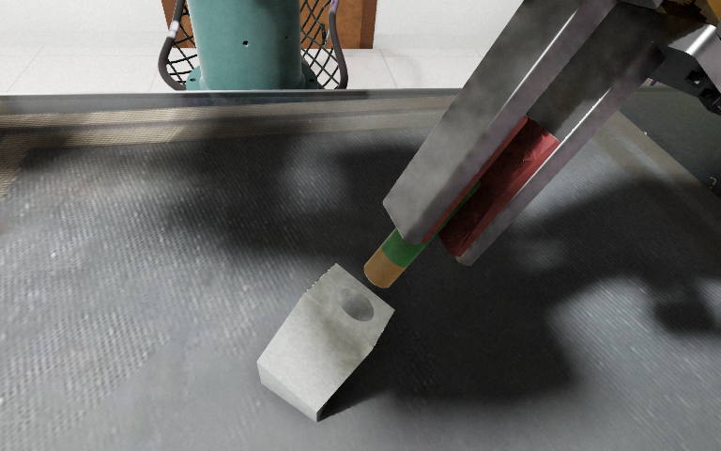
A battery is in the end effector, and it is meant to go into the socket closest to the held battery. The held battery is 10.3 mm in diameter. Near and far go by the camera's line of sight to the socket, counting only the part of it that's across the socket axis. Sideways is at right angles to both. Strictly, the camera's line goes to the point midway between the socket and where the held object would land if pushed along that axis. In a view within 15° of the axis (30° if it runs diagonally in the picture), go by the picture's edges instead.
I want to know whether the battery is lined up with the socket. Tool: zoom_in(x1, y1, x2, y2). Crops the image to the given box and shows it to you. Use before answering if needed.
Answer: zoom_in(290, 200, 430, 340)
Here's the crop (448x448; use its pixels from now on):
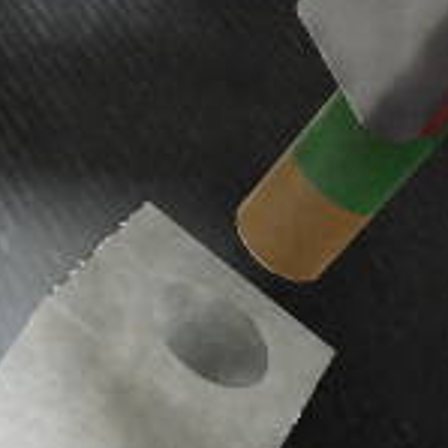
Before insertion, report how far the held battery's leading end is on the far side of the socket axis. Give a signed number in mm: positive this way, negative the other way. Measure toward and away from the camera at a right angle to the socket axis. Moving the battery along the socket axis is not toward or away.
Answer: -3.3
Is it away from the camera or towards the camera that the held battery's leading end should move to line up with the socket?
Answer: Away
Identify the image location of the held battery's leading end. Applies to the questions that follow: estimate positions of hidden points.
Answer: (269, 251)
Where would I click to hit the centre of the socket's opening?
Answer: (212, 334)
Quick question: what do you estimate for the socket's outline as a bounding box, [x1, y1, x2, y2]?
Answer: [154, 282, 268, 388]
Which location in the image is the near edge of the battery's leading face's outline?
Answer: (253, 272)
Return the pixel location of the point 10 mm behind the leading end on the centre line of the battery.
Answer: (329, 183)
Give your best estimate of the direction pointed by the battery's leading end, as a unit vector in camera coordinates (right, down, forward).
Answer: [-0.56, 0.71, 0.43]
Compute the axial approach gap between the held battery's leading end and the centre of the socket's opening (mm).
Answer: 14.6
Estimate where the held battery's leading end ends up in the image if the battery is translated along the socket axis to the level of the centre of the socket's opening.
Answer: (195, 345)
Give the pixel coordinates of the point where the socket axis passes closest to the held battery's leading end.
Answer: (285, 242)
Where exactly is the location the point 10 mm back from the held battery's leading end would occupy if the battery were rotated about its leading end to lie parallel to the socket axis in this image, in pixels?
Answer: (324, 182)
